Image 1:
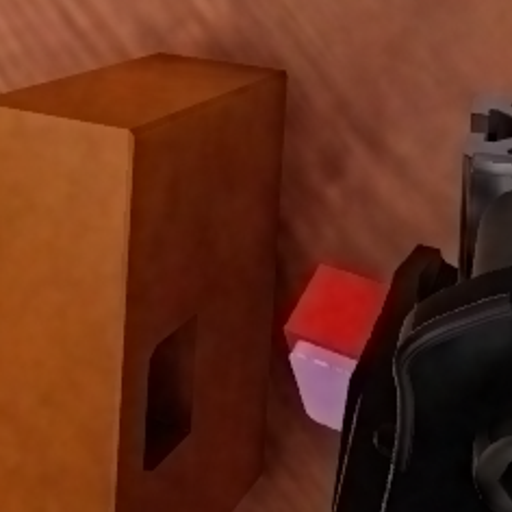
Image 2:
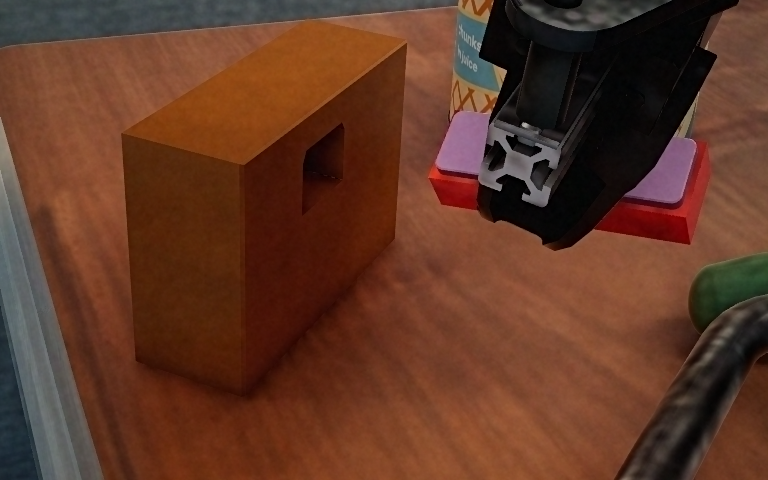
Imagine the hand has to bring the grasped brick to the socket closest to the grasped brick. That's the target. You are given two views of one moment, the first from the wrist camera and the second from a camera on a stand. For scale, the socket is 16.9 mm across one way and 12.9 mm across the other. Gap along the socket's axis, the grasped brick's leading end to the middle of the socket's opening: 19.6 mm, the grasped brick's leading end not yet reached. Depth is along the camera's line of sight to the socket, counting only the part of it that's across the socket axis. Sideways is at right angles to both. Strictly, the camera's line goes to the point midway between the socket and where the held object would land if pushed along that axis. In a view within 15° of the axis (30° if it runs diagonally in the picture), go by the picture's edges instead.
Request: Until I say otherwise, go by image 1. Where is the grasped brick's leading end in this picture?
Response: [310, 341]
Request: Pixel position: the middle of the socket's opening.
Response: [171, 393]
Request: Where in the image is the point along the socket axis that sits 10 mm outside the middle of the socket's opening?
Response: [240, 413]
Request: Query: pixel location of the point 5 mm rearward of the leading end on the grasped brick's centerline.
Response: [347, 355]
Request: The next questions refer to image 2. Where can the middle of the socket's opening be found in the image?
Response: [323, 167]
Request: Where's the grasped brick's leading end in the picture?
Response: [446, 154]
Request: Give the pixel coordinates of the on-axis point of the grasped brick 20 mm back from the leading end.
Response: [546, 168]
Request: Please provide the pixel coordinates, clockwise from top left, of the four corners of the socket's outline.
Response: [303, 153], [345, 119], [342, 180], [301, 216]
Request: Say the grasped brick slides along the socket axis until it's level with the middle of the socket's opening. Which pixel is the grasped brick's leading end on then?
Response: [353, 132]
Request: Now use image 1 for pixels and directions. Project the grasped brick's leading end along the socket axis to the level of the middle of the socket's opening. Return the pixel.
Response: [168, 305]
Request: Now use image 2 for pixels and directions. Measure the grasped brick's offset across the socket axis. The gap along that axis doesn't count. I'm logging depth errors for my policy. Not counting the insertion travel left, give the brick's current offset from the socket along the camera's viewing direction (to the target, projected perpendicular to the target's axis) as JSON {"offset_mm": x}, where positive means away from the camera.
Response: {"offset_mm": 10}
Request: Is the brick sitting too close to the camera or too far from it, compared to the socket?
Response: Too far
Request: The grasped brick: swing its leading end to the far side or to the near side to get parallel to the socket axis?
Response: near side
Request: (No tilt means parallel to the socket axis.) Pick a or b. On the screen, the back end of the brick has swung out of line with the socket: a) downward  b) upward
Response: b
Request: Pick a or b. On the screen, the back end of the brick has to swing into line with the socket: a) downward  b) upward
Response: a
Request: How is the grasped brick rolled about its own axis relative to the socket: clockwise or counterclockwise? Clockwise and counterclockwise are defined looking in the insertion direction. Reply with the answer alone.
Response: counterclockwise
